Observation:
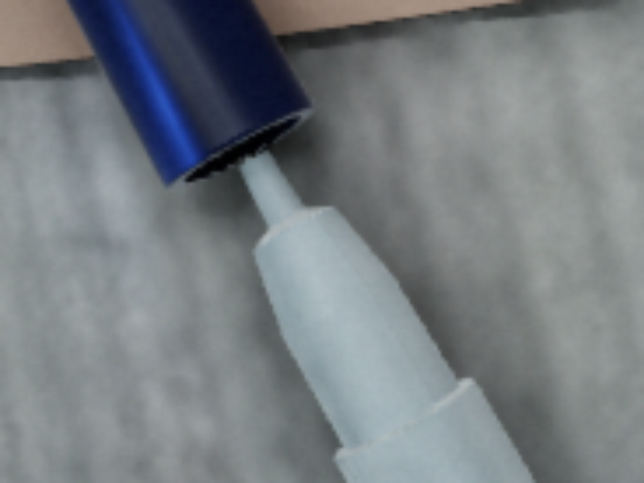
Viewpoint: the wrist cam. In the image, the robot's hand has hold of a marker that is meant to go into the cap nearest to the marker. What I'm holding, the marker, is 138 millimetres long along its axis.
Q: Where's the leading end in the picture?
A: [253, 159]
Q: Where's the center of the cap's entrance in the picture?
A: [242, 150]
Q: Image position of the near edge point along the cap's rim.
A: [237, 143]
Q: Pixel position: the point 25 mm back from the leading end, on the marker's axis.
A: [395, 404]
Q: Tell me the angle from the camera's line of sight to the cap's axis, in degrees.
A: 83°
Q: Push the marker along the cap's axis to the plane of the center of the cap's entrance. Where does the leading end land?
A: [248, 150]
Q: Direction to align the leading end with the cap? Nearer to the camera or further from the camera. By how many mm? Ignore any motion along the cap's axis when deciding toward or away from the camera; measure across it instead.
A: Can't tell exactly from this view: probably between 10.0 mm nearer and 1.0 mm further. I'd look again from closer, or from another side.
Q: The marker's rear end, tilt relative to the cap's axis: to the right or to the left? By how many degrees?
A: 0°
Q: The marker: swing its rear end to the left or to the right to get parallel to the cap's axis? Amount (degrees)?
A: 0°
